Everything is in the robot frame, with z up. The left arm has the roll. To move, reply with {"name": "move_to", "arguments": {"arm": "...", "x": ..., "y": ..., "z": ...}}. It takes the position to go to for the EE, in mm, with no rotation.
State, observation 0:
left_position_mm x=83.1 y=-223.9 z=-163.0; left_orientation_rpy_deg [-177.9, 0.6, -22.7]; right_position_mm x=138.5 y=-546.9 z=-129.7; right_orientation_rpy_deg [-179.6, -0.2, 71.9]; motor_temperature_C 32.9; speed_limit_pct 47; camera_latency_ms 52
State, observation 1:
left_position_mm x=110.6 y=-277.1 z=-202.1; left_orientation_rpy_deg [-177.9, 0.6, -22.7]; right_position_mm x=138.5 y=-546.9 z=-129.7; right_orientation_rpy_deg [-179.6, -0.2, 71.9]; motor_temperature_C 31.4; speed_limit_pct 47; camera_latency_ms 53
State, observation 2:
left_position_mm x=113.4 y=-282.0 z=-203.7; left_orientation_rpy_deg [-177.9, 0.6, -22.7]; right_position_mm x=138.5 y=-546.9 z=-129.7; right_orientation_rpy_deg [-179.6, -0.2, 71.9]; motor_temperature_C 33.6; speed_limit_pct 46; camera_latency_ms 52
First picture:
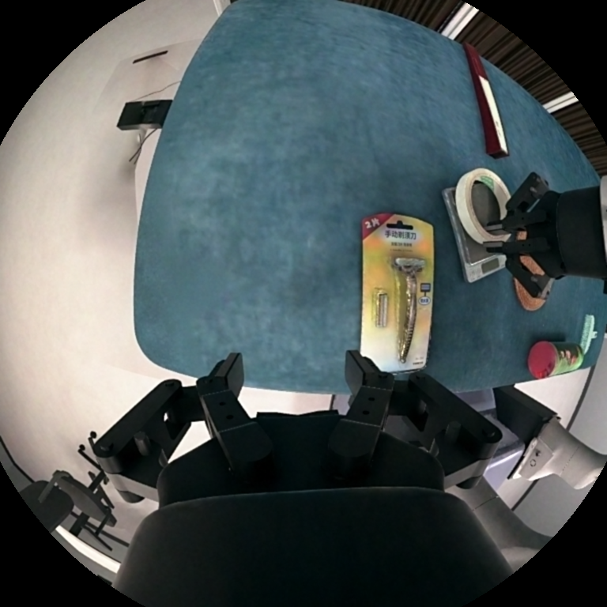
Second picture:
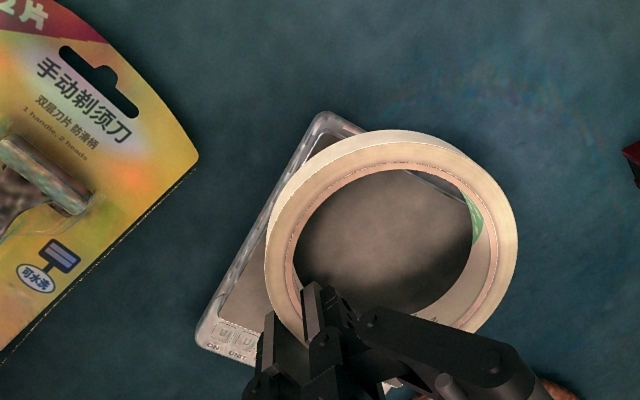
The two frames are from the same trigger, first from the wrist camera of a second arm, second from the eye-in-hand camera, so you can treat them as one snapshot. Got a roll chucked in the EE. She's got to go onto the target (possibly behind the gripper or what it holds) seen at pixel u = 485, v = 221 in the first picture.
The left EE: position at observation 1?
x=110.6 y=-277.1 z=-202.1
